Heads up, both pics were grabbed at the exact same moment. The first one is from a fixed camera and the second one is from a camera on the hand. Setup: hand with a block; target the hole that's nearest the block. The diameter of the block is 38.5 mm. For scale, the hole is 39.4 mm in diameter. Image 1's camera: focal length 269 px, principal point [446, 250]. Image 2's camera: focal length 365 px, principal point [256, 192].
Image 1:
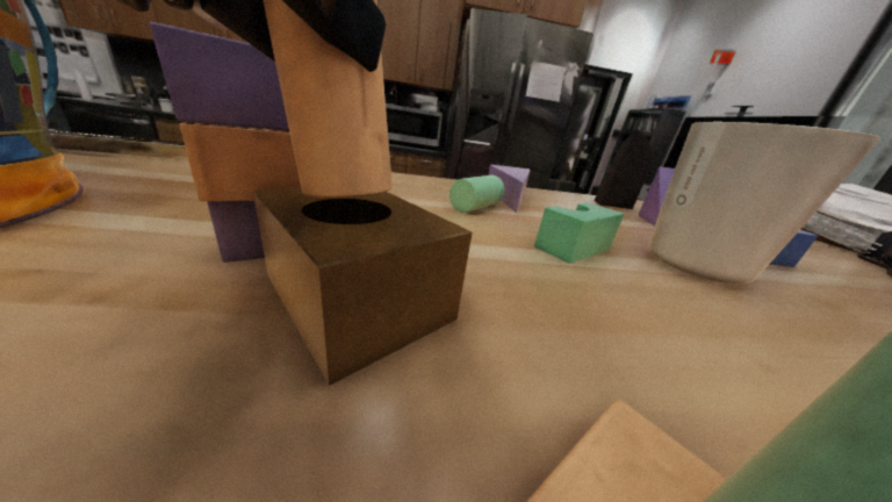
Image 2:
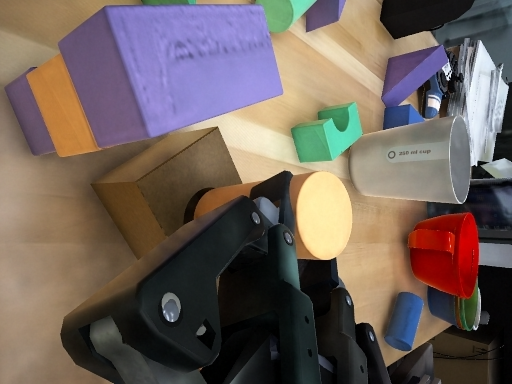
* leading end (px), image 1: [349, 190]
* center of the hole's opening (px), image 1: [349, 209]
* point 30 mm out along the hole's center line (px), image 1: [347, 141]
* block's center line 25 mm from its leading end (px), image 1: [341, 129]
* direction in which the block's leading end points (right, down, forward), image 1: [0.01, 0.93, 0.37]
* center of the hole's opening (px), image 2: [210, 220]
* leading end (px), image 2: [221, 220]
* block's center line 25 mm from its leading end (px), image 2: [249, 218]
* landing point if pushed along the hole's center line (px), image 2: [210, 219]
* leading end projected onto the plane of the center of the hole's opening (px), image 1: [350, 209]
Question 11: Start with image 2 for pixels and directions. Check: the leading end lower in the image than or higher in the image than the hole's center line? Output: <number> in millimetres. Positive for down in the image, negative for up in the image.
0
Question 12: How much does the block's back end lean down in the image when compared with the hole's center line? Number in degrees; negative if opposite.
-4
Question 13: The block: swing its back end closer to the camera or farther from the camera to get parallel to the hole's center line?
farther
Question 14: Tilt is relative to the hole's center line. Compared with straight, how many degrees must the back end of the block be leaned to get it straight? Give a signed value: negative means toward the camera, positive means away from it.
+7°
